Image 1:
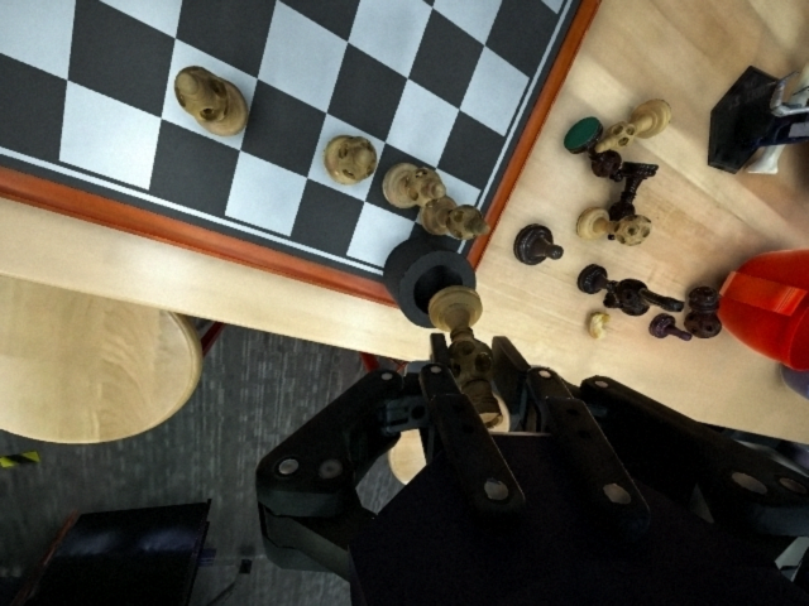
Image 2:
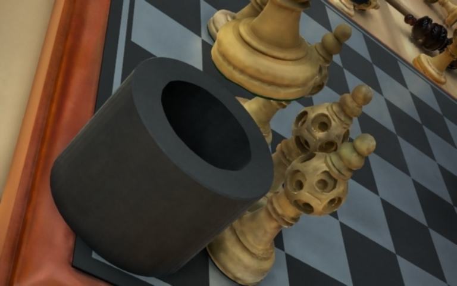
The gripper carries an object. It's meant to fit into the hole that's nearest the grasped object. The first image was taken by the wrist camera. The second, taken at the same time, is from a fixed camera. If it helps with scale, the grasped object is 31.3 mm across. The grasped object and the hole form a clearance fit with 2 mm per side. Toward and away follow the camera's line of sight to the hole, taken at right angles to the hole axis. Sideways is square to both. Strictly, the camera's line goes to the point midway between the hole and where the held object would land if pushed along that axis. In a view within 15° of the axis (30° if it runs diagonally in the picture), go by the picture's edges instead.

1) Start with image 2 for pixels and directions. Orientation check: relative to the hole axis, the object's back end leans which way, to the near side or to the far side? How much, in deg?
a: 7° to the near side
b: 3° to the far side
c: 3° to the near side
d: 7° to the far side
a

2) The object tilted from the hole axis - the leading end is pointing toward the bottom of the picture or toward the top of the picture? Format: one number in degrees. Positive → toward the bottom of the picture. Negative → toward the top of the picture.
22

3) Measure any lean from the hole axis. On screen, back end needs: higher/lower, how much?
Lower, 22°
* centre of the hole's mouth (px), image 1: (438, 291)
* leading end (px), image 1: (453, 304)
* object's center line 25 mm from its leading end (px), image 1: (462, 335)
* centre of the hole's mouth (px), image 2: (207, 124)
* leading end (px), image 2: (261, 71)
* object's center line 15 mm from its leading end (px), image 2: (278, 26)
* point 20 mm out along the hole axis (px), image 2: (250, 82)
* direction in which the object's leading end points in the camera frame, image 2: [-0.29, 0.77, 0.56]
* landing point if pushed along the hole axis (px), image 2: (208, 123)
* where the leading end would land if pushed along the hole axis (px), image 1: (438, 290)
